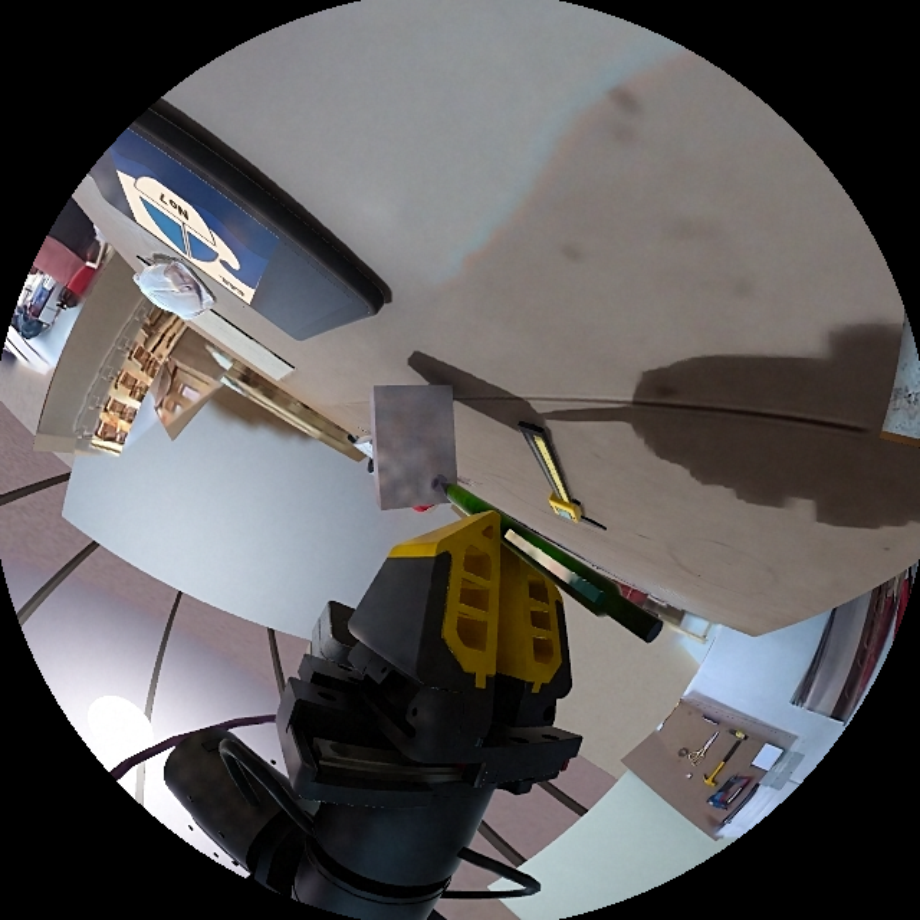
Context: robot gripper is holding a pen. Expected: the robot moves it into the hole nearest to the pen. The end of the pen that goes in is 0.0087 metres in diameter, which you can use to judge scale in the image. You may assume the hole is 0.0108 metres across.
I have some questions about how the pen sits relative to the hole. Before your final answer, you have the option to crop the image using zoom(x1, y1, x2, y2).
zoom(360, 430, 510, 580)
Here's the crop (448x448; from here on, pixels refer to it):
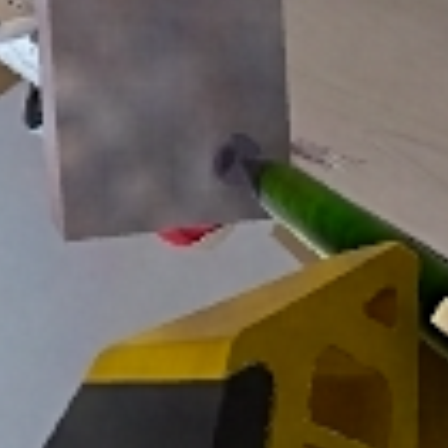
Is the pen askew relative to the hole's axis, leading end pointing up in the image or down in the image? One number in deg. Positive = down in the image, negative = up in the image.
-7
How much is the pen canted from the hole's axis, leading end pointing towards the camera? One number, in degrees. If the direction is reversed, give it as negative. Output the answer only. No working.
3
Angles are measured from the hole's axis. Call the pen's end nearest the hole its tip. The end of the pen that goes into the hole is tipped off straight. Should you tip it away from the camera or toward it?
away
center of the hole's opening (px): (237, 160)
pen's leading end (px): (245, 161)
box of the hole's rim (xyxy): [211, 133, 262, 186]
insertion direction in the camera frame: [-0.36, -0.03, 0.93]
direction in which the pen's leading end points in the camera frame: [-0.36, -0.16, 0.92]
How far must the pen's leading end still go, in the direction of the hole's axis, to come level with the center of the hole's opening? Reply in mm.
Hard to tell at this size: probably 0 to 8 mm. A closer look would settle it.
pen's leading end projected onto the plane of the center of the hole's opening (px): (237, 159)
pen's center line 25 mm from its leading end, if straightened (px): (289, 175)
